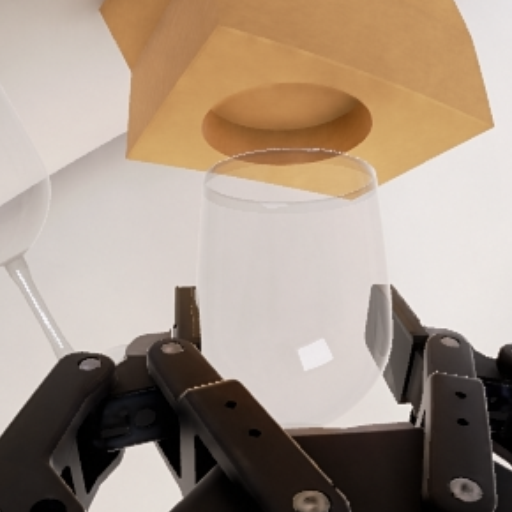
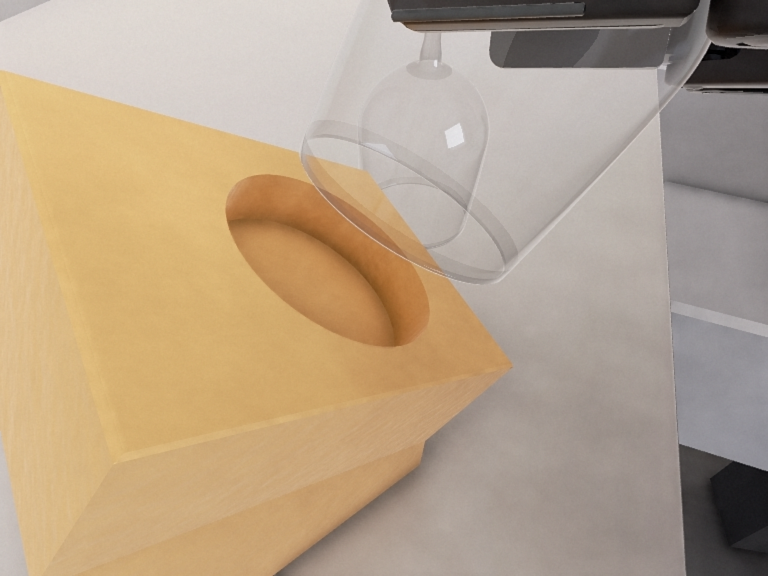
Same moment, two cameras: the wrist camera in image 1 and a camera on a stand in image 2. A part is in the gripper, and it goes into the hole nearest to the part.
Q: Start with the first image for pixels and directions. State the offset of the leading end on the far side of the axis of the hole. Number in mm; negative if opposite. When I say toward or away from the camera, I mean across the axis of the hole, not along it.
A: -5.8

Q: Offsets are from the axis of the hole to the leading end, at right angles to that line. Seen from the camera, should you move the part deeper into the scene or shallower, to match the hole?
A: Deeper

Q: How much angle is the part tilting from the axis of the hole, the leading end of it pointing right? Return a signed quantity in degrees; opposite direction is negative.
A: 1

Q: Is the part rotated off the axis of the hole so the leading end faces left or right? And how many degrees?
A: 1° right

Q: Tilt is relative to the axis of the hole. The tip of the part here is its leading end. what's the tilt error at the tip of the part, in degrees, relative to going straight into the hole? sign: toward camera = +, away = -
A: +6°
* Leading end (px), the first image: [289, 178]
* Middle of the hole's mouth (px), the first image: [287, 129]
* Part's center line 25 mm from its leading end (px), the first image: [292, 260]
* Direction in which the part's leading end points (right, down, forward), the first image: [-0.01, -1.00, 0.06]
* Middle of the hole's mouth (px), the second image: [337, 253]
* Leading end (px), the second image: [407, 205]
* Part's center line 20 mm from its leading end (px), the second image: [459, 125]
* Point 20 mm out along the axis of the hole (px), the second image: [385, 189]
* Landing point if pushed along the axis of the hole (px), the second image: [356, 268]
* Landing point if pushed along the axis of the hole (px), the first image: [285, 120]

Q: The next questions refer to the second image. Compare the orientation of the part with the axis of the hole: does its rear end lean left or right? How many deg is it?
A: 6° left

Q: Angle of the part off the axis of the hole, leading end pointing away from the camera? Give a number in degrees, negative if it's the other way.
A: -1
